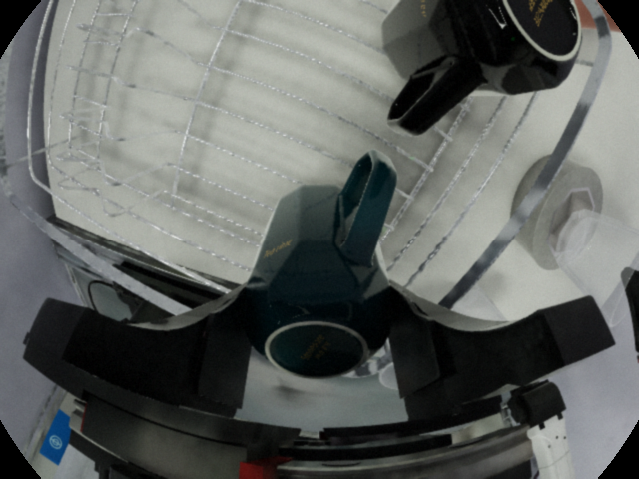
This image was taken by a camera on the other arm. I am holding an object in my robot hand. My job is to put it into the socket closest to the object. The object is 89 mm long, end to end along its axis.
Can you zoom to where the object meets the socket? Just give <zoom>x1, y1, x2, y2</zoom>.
<zoom>500, 180, 630, 310</zoom>
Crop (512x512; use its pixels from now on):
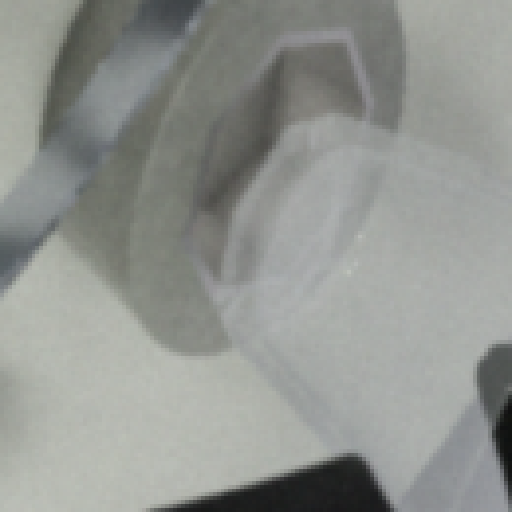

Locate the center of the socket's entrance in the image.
[286, 169]

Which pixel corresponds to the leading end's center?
[287, 232]

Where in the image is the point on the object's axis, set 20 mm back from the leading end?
[341, 267]

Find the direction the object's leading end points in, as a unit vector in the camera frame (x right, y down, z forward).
[-0.03, -0.41, 0.91]

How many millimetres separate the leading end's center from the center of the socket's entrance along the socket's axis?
16.9 mm

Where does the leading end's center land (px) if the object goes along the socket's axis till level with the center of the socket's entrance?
[249, 200]

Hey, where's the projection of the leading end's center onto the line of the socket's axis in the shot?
[325, 200]

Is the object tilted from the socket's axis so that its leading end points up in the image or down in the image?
down

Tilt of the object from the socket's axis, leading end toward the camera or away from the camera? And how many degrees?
3° toward

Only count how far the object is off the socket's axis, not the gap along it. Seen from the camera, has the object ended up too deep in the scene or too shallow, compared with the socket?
Too shallow
